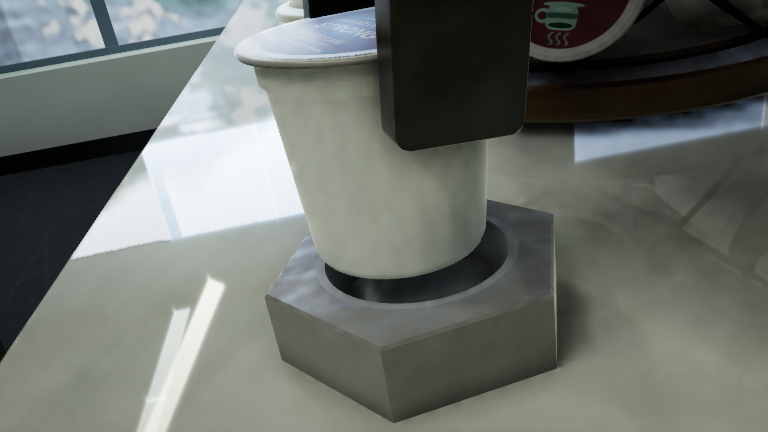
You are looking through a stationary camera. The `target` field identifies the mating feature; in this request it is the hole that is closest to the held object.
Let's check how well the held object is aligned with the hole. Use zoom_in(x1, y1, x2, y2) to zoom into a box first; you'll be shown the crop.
zoom_in(190, 0, 610, 420)
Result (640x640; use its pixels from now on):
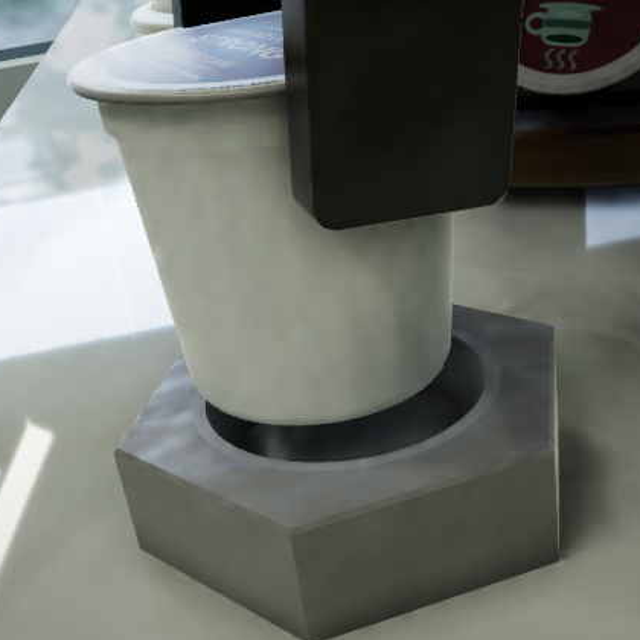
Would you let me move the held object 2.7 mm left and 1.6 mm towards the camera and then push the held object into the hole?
No. That move goes the wrong way. Move the held object 2.7 mm right and 1.6 mm towards the camera. Then guide it straight in.
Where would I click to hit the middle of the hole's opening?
(343, 383)
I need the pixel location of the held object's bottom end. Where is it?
(320, 360)
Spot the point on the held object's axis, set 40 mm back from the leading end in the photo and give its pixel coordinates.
(280, 76)
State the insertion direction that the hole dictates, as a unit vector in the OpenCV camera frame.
[0.15, 0.89, 0.43]
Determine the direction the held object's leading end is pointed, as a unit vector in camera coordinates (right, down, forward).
[0.13, 0.89, 0.44]
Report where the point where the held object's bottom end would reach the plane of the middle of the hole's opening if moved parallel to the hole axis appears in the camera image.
(323, 380)
